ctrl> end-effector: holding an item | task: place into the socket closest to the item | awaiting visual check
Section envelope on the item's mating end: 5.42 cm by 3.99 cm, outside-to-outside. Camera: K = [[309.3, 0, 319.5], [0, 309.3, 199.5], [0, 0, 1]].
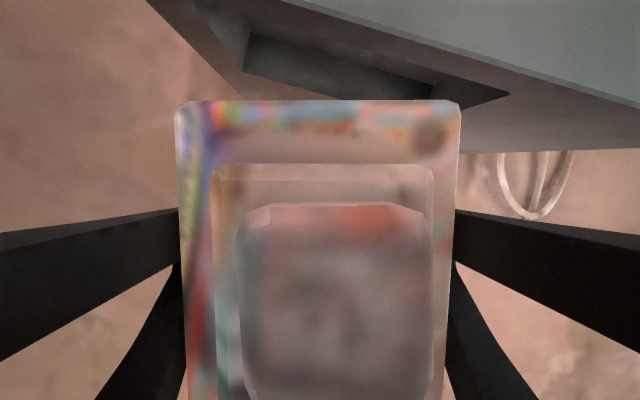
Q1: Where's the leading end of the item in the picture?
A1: (316, 115)

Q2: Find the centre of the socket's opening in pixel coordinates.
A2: (343, 79)

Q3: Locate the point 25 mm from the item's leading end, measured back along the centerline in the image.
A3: (318, 214)

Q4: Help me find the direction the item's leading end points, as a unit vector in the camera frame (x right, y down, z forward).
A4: [-0.02, -0.99, -0.12]

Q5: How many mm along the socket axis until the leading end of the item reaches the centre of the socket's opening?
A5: 8.7 mm

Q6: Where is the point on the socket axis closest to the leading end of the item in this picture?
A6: (333, 116)

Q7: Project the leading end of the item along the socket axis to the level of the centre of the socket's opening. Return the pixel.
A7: (325, 79)

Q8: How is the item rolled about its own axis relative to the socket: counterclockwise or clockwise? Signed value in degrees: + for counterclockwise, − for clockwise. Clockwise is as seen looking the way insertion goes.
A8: 1

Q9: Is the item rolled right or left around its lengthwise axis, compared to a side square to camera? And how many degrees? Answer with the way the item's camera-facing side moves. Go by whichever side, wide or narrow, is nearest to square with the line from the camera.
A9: 2 degrees right

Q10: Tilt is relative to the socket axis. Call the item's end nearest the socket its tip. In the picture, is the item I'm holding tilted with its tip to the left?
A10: Yes

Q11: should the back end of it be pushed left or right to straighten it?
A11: left

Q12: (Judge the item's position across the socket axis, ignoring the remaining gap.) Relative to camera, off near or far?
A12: Far

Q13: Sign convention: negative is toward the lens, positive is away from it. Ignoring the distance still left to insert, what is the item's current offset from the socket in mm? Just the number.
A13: 4.1
